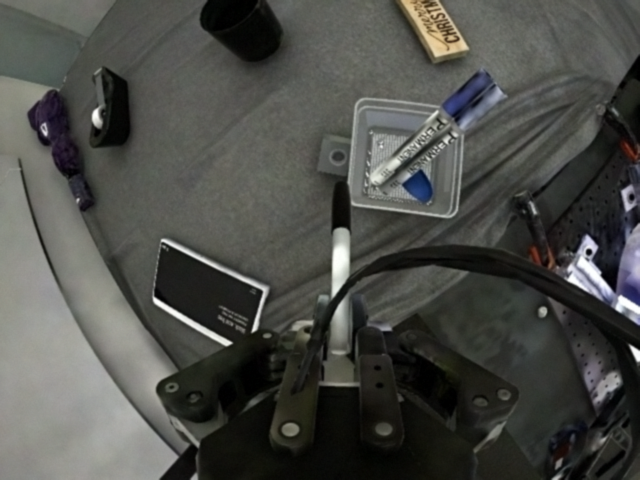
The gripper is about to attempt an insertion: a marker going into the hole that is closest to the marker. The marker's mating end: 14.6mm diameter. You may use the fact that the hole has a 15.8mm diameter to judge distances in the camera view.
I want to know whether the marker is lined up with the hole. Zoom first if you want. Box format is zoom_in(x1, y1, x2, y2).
zoom_in(280, 140, 400, 260)
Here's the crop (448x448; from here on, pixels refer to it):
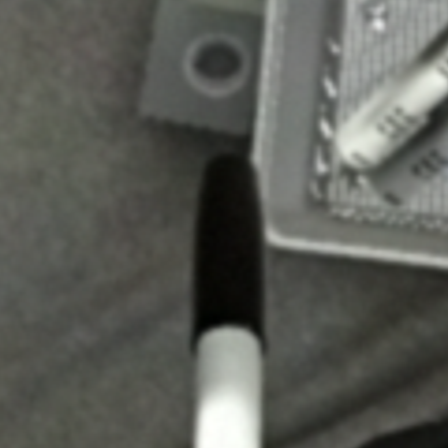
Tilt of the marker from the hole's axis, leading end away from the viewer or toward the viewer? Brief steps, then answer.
Leading end at (229, 172)
50 mm back along its center line: (228, 340)
If it were straight, that would be at (231, 274)
The difference has a component of 72.5 px away from the viewer
At about 4.75 px/mm, that's 72.5 / 4.75 = 15.3 mm
Its tail end leans asin(15.3 / 50) = 18° that way, so its leading end points toward the viewer
Final answer: Toward
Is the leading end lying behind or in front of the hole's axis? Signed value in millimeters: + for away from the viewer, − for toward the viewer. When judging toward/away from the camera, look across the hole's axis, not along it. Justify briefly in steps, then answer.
Leading end at (229, 172), hole at (217, 64)
Gap along the axis ≈ 80.6 mm
Pushed straight in, it lands at (227, 72)
Its miss has a component of 7.5 px away from the viewer
Scale that way ≈ 3.27 px/mm
Offset = 7.5 / 3.27 = 2.3 mm
Final answer: 2.3
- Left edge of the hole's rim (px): (190, 65)
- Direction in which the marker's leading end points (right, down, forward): [0.06, -0.77, 0.64]
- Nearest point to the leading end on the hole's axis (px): (216, 162)
